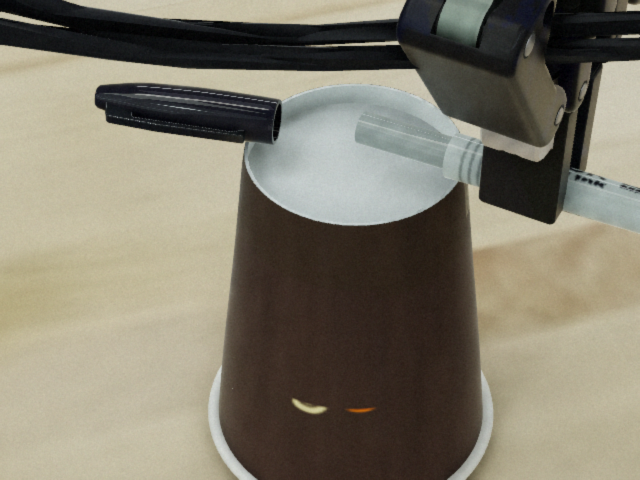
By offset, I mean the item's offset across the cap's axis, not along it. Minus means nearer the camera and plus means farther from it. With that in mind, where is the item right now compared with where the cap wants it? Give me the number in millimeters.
-2.7 mm
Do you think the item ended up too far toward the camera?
Yes
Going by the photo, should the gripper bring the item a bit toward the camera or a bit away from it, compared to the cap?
A bit away from the camera, 2.7 mm.
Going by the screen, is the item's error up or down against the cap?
The error is up on the screen.
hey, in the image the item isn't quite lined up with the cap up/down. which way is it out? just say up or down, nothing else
up
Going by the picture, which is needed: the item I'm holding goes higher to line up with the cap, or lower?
lower
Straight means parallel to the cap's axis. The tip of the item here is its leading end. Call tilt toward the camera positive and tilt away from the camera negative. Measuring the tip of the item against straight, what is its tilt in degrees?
-13°
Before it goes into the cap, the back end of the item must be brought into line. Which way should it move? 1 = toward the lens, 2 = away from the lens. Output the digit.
2
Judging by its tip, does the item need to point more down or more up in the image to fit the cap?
down
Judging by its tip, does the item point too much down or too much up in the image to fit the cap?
up
